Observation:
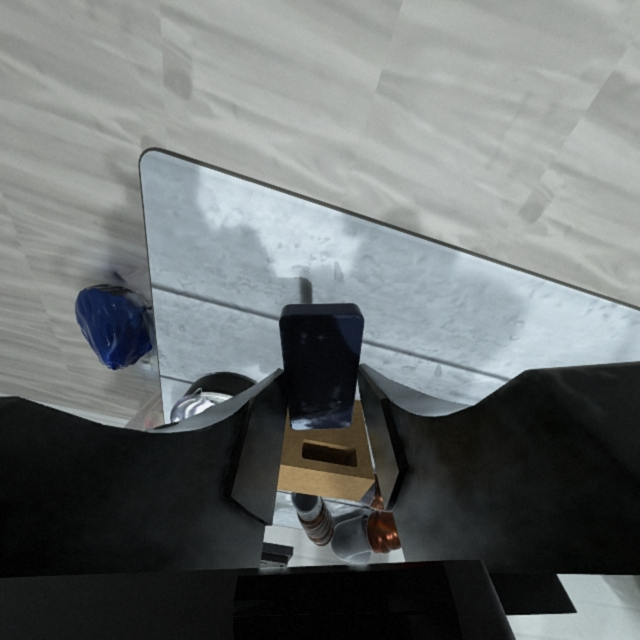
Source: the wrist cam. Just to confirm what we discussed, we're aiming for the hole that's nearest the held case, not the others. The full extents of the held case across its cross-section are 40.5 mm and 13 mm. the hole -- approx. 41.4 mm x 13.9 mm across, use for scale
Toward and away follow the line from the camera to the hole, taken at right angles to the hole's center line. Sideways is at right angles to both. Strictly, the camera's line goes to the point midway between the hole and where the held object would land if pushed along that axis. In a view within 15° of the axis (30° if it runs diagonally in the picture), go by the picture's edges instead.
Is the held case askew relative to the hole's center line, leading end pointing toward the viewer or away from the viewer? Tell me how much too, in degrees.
7 degrees away
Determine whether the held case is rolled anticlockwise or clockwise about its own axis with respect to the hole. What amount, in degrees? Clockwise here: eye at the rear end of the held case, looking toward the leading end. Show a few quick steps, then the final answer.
Across its leading end, its midline runs from (292, 422) to (348, 420)
Matched to the hole, that would run from (292, 420) to (348, 421)
So it's rolled about 3° anticlockwise
Answer: 3 degrees anticlockwise
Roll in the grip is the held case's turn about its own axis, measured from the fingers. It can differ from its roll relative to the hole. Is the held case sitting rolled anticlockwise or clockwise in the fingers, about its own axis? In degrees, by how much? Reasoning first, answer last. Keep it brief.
Across its leading end, its midline runs from (292, 422) to (348, 420)
Square in the fingers, that would run from (292, 421) to (348, 421)
So it's rolled about 2° anticlockwise
Answer: 2 degrees anticlockwise
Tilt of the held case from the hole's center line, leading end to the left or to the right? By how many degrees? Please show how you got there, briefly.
Leading end at (320, 421)
50 mm back along its center line: (321, 365)
If it were straight, that would be at (344, 367)
The difference has a component of 20.9 px to the left
At about 1.77 px/mm, that's 20.9 / 1.77 = 11.8 mm
Its rear end leans asin(11.8 / 50) = 14° that way, so its leading end points to the right
Answer: 14 degrees right
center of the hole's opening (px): (329, 452)
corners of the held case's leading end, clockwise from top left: (293, 413), (346, 412), (349, 429), (292, 431)
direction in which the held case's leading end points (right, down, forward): [0.00, 0.86, 0.51]
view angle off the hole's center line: 34 degrees
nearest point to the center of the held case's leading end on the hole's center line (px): (341, 431)
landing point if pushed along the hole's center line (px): (310, 443)
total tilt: 15 degrees
